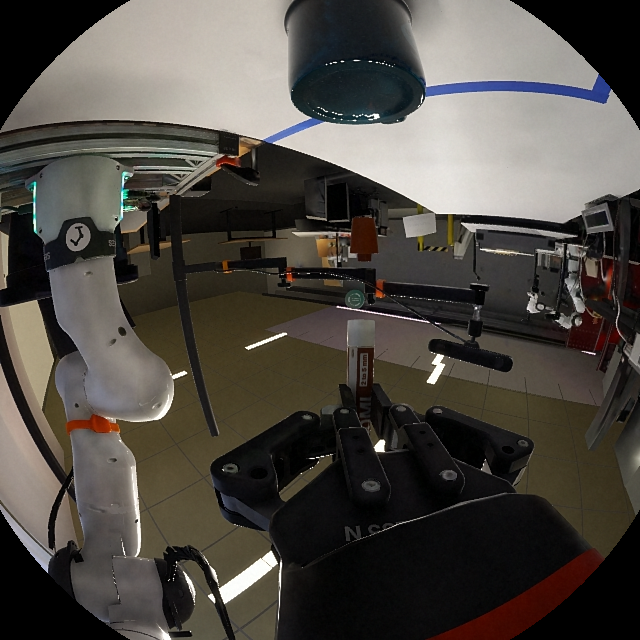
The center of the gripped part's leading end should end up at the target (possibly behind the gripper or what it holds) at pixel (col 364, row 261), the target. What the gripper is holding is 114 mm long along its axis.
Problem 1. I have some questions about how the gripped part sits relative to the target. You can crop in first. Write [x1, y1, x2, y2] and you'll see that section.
[300, 240, 430, 370]
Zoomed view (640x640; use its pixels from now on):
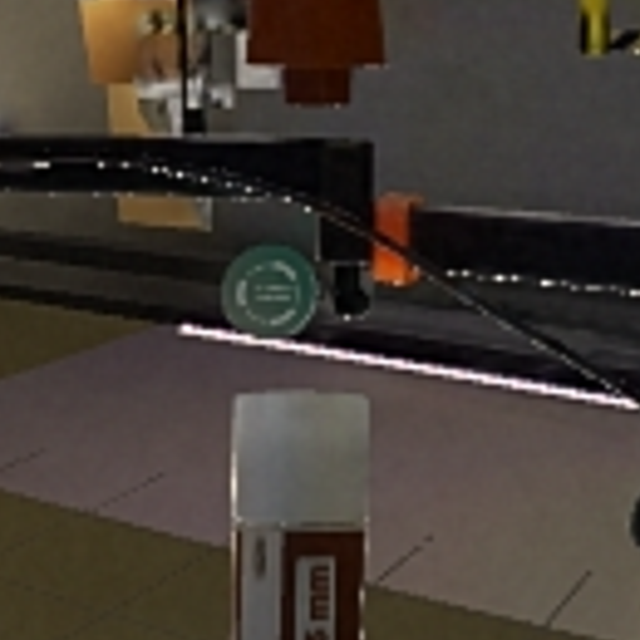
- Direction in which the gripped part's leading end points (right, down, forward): [0.02, -1.00, 0.07]
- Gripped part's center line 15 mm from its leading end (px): (300, 510)
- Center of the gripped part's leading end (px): (301, 396)
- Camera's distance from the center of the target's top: 16.9 cm

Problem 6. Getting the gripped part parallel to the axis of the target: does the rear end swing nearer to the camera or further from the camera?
Further

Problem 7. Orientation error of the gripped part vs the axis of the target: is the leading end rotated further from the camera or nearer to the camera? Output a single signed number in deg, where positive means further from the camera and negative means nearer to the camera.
20.7
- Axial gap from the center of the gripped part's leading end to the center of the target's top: 37.6 mm

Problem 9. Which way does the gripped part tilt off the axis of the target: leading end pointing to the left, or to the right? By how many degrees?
0.0°

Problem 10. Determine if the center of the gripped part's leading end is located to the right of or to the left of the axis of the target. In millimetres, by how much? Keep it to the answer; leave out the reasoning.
2.1 mm left

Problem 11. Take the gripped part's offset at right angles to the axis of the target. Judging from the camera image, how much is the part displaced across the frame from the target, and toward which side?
2.1 mm toward the left
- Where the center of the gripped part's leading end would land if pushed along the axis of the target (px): (300, 108)
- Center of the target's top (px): (316, 104)
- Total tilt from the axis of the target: 20.7°
